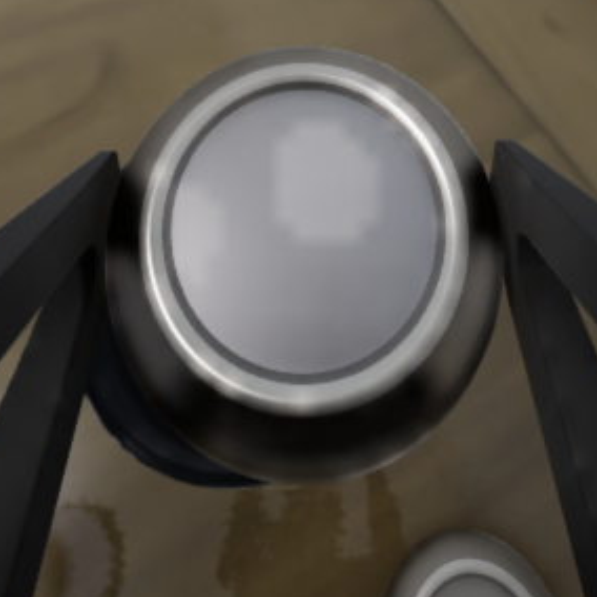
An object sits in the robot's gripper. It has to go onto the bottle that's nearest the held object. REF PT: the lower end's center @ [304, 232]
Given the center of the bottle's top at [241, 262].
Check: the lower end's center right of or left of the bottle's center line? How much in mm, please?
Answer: Right, 11.4 mm
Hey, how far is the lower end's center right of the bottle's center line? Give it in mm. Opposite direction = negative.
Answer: 11.4
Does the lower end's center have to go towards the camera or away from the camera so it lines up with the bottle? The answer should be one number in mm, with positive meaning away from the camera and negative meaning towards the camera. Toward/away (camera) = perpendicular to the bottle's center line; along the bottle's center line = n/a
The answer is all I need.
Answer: -0.2
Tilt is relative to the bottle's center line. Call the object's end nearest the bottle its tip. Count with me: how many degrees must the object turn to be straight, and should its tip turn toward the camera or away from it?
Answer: 3.6 degrees, toward the camera.
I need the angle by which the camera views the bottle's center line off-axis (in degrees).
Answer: 15.5°
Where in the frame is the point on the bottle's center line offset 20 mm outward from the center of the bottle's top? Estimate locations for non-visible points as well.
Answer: [229, 224]
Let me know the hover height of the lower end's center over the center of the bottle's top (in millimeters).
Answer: 7.0 mm
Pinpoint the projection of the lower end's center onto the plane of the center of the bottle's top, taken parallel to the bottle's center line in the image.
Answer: [305, 244]
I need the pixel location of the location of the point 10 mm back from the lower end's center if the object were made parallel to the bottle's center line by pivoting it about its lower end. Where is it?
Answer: [303, 212]
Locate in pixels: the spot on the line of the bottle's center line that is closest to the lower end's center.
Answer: [237, 250]
